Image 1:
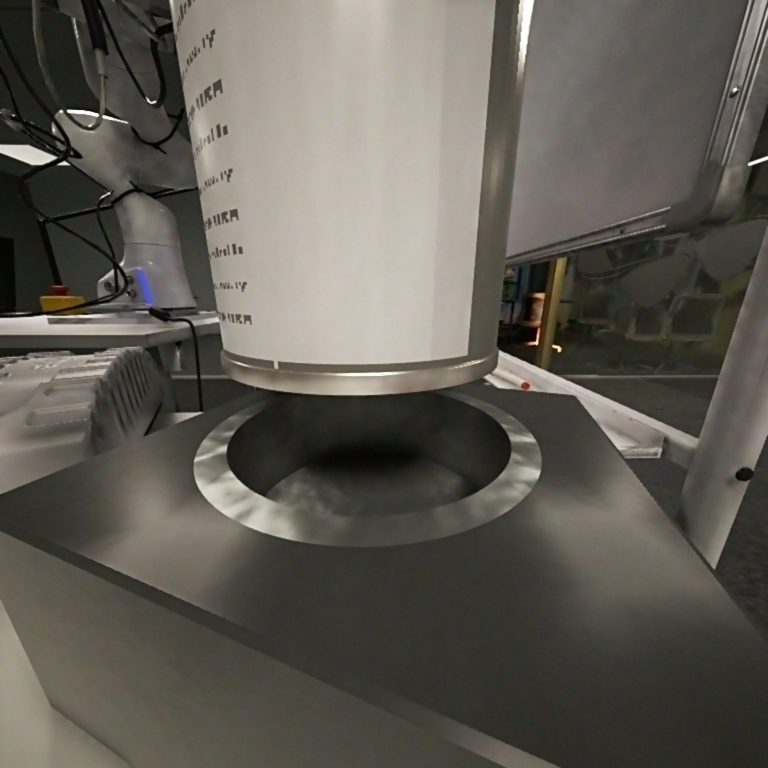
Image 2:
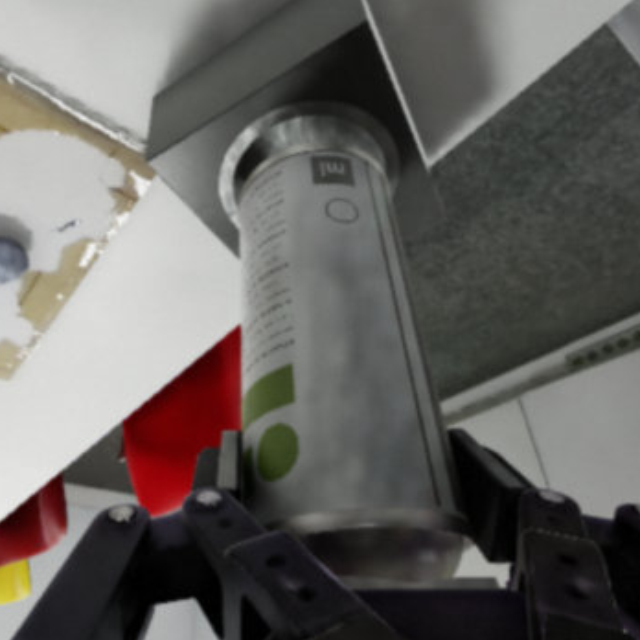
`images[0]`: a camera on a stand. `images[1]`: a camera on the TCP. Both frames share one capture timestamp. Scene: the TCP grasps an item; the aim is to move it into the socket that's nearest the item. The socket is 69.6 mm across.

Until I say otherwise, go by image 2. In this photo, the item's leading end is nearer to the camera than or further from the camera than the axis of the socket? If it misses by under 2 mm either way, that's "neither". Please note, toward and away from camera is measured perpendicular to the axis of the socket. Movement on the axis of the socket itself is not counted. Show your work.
Image 2: leading end at (313, 209), socket at (308, 186)
Image 1: leading end at (363, 354), socket at (371, 425)
Let g be the gap along the axis, d the offset away from image 2's camera, and s the offset to the right in image 2
s ≈ 0.9 mm
In image 2 it looks 9.4 mm out along the axis: 0.64 g + 0.77 d = 9.4
In image 1 it looks 18.2 mm out along the axis: 0.91 g - 0.28 d + 0.3 s = 18.2
Solving: g = 18.7 mm, d = -3.3 mm
So: nearer
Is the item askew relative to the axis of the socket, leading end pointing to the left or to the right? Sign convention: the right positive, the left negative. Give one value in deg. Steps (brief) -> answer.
Leading end at (313, 209)
50 mm back along its center line: (324, 300)
If it were straight, that would be at (325, 299)
The difference has a component of 1.1 px to the left
At about 2.65 px/mm, that's 1.1 / 2.65 = 0.4 mm
Its back end leans asin(0.4 / 50) = 0° that way
So: 0
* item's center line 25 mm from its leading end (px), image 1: (361, 250)
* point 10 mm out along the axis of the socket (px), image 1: (371, 389)
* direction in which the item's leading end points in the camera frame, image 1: [0.00, 0.96, 0.29]
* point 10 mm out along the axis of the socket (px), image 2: (310, 201)
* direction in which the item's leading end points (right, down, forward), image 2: [-0.02, -0.85, 0.52]
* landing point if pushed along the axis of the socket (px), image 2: (309, 180)
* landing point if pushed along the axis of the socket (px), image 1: (364, 420)
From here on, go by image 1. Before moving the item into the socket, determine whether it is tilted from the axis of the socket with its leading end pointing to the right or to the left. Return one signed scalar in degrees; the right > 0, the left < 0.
0
